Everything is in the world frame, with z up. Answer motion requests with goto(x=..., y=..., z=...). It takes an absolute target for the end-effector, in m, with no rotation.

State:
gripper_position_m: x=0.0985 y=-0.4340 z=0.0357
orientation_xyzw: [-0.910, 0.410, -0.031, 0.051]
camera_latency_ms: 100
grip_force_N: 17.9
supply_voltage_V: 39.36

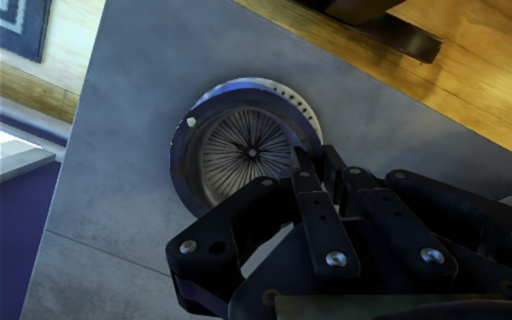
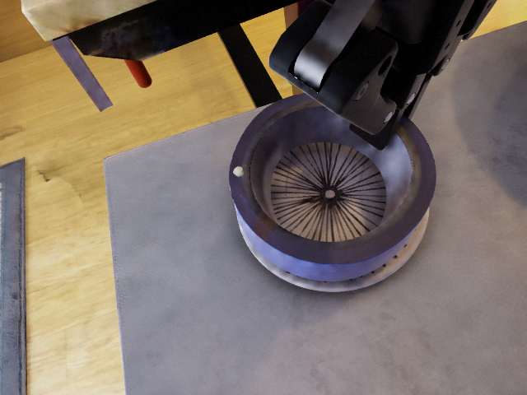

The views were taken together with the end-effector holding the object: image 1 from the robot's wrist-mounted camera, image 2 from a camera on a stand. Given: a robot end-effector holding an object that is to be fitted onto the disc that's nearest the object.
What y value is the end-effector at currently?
-0.4340 m
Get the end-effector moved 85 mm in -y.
goto(x=0.0985, y=-0.5190, z=0.0357)
